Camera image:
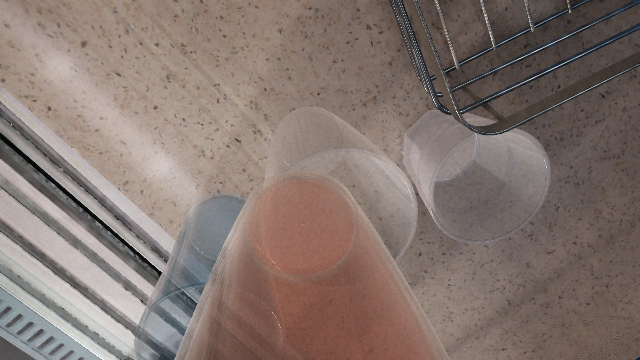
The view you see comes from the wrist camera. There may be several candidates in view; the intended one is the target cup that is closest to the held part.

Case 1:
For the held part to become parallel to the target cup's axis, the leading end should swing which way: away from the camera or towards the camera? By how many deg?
towards, 1°
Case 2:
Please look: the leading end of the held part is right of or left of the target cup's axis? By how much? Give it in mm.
left, 20 mm
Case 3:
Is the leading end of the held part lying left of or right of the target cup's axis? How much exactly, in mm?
left, 20 mm
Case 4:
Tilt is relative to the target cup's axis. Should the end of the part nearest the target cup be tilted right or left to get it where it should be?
left
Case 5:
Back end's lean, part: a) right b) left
b
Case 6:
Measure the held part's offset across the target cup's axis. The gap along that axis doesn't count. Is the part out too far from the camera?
No
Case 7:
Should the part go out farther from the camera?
Yes
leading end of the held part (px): (300,222)
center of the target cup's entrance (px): (341,223)
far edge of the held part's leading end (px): (315,270)
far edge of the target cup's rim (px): (357,283)
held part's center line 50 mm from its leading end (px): (304,280)
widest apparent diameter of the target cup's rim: 150 px
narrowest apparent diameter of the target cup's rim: 131 px
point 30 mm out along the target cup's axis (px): (352,254)
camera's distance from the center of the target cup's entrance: 24.1 cm
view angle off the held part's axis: 27°
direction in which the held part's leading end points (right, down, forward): [-0.07, -0.38, 0.92]
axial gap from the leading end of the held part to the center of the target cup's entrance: 5 mm
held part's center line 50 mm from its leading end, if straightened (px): (312,280)
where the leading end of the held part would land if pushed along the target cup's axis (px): (299,218)
